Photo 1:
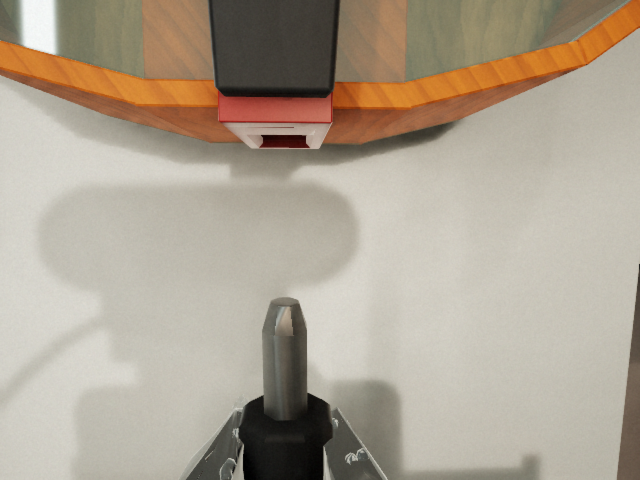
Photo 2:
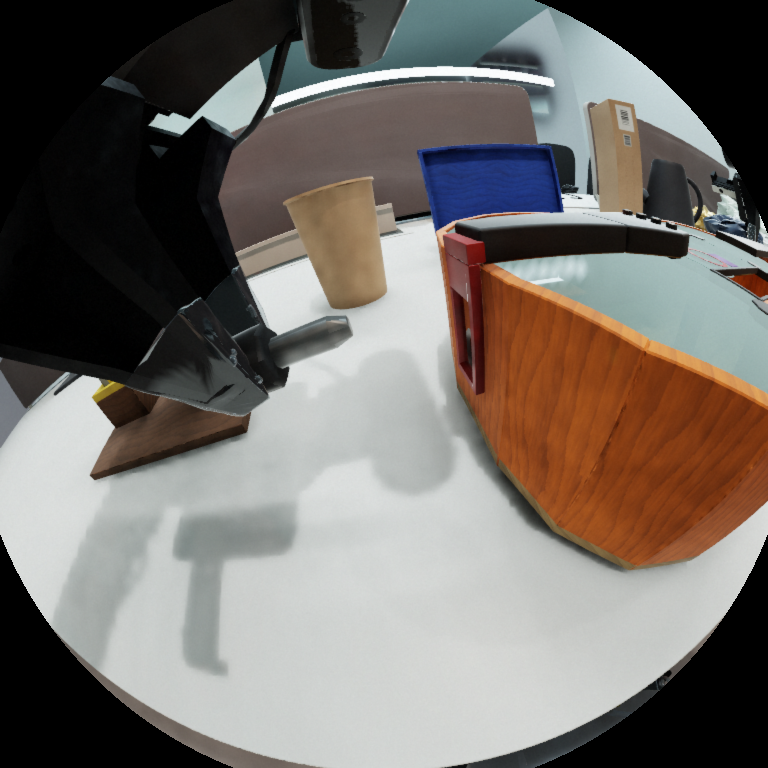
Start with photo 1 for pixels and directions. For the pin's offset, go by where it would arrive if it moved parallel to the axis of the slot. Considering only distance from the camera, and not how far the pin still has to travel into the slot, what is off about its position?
It is too close to the camera
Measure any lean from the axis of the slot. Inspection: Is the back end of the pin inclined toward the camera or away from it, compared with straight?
The back end is inclined 4° away from the camera.
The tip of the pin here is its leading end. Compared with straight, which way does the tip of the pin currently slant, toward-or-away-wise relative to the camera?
Toward the camera
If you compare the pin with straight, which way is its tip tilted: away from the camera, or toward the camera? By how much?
Toward the camera, 4 degrees
